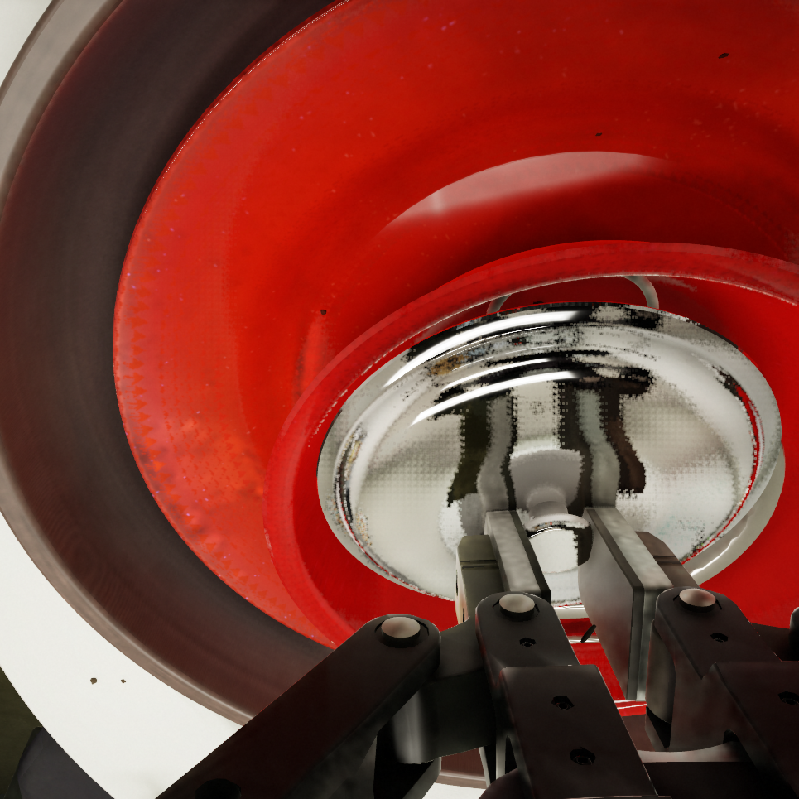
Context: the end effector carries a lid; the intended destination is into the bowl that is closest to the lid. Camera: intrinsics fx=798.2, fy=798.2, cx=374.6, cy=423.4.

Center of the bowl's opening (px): (589, 544)
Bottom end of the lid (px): (541, 481)
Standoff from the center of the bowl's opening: 8.8 mm
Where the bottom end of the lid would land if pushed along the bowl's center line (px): (537, 453)
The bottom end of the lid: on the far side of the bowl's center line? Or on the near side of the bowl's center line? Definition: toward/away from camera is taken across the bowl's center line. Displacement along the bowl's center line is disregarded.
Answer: Near side
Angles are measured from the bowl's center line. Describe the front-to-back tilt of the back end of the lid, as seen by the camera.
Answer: Leaning away from the camera
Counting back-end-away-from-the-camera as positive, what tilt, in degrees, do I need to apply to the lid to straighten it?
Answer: -6.5 degrees
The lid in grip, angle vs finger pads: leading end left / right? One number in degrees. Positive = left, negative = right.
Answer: -0.1
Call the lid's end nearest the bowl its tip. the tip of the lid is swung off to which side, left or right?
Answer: left
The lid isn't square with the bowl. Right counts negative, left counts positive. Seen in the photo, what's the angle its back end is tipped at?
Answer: -2.4°
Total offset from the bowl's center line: 33.6 mm
